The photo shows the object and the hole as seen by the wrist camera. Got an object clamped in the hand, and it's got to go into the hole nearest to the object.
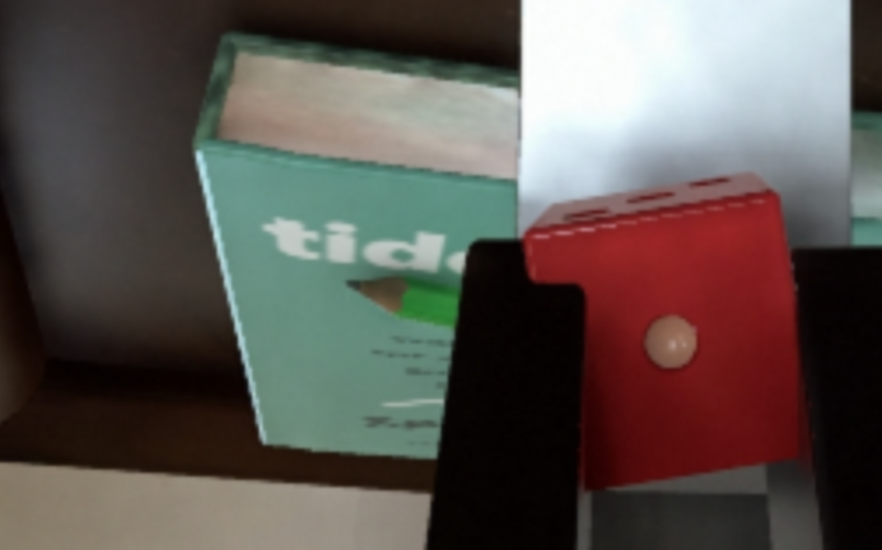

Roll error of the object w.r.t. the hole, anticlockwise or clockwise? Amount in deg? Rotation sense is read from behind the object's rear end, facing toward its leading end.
10 deg anticlockwise
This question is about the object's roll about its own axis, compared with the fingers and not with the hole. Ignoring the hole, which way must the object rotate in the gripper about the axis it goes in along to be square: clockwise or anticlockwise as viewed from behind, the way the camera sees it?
clockwise
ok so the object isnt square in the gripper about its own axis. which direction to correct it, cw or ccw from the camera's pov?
cw
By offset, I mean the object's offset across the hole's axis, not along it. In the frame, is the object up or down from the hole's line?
It's up from the line in the frame.
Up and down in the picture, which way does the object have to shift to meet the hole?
Down
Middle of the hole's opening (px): [681, 381]
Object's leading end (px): [669, 294]
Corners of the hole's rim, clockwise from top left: [576, 270], [789, 274], [788, 494], [572, 490]
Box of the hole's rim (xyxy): [572, 270, 789, 494]
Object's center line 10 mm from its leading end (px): [670, 325]
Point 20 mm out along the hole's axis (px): [687, 469]
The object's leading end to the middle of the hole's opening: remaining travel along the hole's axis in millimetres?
Can't tell exactly from nearly end-on: about 0 to 11 mm. A look from the side would settle it.
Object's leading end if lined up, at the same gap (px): [683, 410]
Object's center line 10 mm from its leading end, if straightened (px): [670, 324]
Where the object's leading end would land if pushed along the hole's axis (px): [668, 276]
